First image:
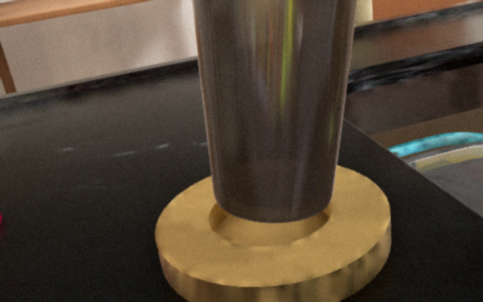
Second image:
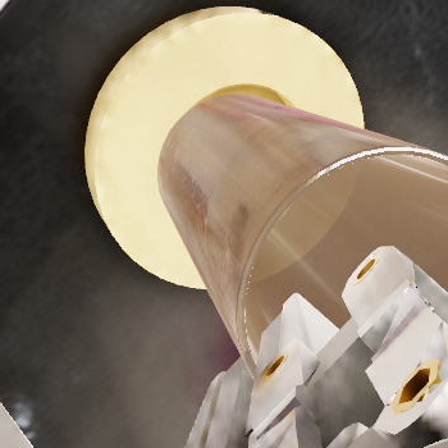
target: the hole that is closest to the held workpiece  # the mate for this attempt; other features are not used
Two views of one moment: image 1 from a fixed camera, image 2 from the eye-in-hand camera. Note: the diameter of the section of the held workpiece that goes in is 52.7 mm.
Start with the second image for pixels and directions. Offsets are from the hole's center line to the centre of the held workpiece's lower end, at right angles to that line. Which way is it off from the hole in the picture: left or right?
Left
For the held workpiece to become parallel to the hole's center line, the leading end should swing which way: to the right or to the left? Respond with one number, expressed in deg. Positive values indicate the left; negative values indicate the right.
+5
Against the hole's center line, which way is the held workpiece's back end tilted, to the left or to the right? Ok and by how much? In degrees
left, 5°
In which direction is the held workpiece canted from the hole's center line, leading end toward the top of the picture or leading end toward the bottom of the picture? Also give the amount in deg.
down, 5°
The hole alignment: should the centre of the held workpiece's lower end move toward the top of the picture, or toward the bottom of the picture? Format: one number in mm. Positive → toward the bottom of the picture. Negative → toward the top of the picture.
-1
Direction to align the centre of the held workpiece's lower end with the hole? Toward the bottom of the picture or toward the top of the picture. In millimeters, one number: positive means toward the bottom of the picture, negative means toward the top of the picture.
-1
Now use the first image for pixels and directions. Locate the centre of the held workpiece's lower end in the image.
(272, 195)
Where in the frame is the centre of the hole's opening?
(269, 210)
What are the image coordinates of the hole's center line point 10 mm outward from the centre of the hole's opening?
(267, 189)
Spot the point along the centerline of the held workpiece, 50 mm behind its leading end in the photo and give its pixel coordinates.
(273, 84)
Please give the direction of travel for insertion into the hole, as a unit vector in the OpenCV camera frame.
[0.14, 0.90, 0.40]
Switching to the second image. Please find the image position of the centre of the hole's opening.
(240, 159)
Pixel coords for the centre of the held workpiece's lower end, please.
(230, 167)
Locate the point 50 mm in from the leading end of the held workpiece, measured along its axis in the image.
(281, 210)
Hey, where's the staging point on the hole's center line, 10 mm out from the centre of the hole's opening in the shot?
(251, 168)
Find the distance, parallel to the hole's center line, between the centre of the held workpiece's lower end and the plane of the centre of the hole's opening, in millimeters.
4 mm
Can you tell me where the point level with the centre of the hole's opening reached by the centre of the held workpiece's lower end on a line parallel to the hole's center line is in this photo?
(226, 163)
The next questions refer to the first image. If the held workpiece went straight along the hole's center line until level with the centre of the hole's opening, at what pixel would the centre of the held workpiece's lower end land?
(273, 203)
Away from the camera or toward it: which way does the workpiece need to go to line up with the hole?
toward
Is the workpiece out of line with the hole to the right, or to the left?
right
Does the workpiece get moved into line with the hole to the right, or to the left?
left
